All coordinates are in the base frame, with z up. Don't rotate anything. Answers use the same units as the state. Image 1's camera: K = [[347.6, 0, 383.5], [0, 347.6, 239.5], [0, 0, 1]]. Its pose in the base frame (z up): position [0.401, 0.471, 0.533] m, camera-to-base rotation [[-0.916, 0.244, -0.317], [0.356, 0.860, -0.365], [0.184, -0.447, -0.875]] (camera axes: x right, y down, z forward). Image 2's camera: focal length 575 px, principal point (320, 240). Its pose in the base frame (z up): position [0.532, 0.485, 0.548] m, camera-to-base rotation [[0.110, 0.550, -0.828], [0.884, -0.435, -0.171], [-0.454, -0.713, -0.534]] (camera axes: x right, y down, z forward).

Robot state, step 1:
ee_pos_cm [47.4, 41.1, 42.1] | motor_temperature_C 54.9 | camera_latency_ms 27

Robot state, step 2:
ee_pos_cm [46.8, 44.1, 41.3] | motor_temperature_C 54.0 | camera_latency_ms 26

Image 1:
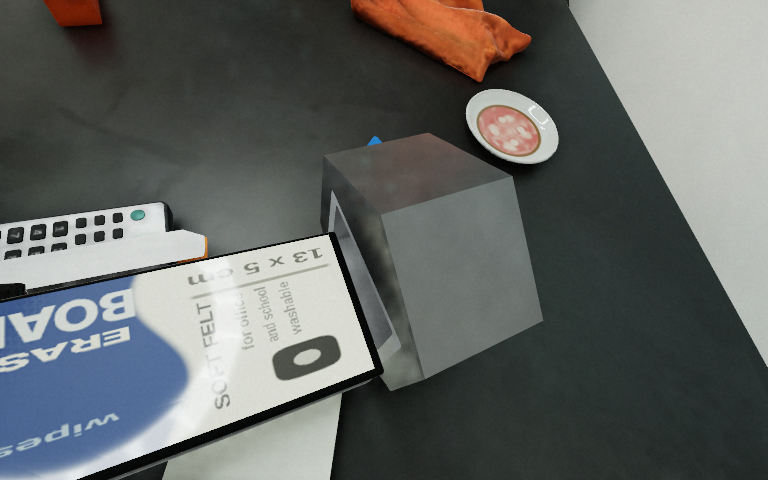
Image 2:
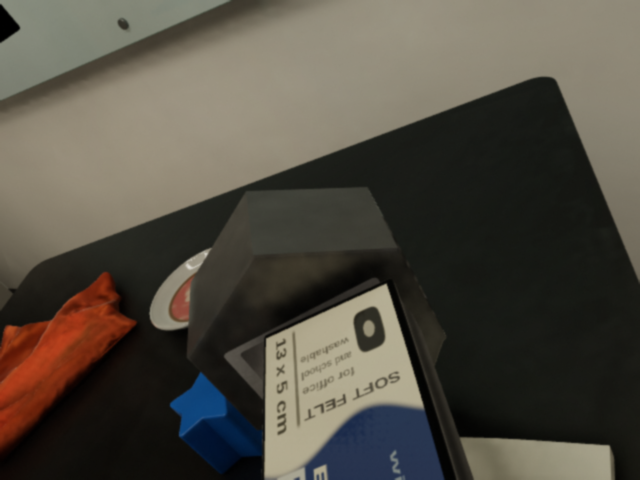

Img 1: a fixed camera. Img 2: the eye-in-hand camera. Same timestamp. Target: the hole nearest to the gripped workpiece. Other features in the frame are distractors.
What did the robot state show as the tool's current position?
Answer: [46.8, 44.1, 41.3]

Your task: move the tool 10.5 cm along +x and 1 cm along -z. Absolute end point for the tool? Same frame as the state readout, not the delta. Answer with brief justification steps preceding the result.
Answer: Now at [46.8, 44.1, 41.3]
Move by [10.5, 0.0, -1.0]
x: 46.8 + 10.5 = 57.3
y: 44.1 + 0.0 = 44.1
z: 41.3 - 1.0 = 40.3
So: [57.3, 44.1, 40.3]

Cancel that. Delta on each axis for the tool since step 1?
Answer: [-0.6, 3.0, -0.8]
